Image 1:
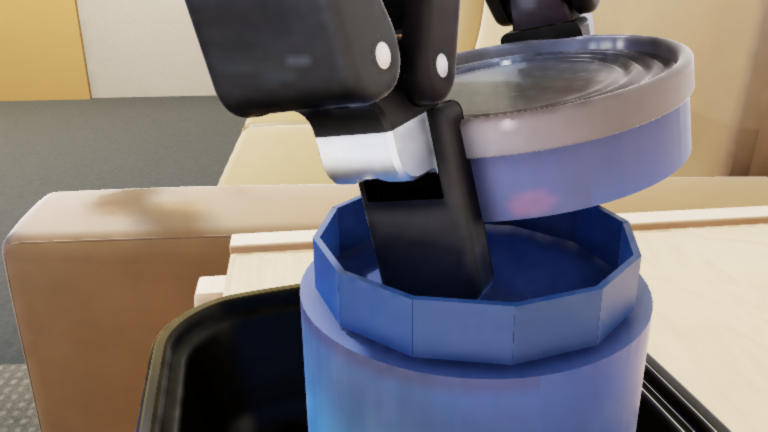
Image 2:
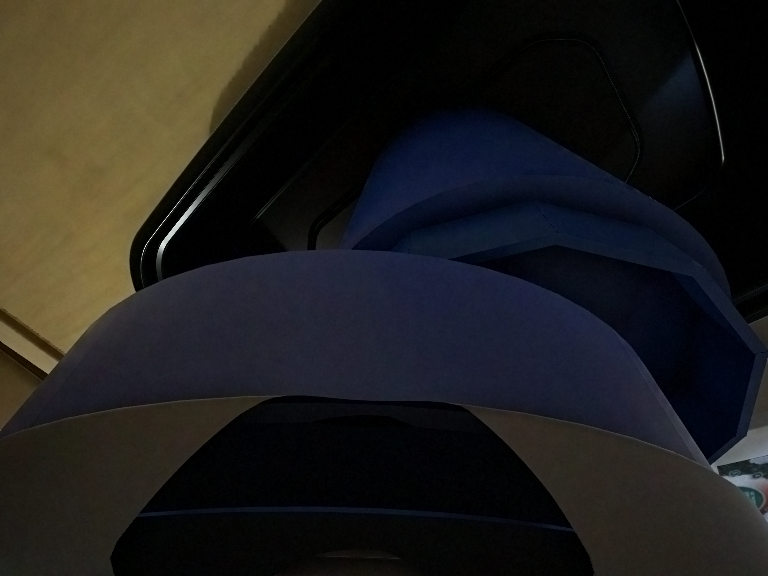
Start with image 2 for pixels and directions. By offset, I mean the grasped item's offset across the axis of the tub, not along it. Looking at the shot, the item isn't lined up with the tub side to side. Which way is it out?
Left
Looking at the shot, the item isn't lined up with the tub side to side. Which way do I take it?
Right
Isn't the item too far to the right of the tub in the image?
No
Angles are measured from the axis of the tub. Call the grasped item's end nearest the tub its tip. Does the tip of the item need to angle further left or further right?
Further right
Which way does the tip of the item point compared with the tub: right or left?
Left
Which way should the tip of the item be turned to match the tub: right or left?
Right
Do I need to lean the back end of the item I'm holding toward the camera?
Yes.
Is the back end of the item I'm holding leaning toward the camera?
No.
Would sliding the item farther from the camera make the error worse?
No
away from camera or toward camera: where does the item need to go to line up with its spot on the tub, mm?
away from camera, 4.2 mm
